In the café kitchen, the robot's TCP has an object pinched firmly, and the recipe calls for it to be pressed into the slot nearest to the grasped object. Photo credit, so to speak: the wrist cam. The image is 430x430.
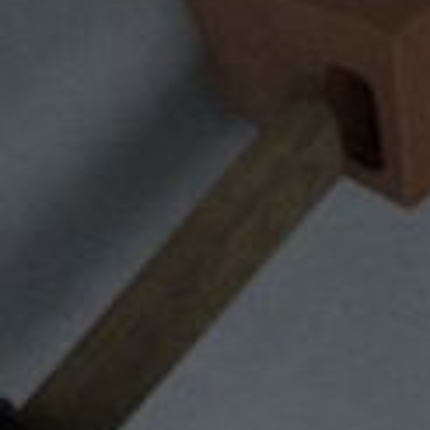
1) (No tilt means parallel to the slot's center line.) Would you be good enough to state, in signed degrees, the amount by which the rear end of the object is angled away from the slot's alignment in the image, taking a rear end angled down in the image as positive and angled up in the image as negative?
+7°

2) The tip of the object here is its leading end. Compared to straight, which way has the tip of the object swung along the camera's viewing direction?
Away from the camera

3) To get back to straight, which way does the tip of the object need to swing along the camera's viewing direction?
Toward the camera

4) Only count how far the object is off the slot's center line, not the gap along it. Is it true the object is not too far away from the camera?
No
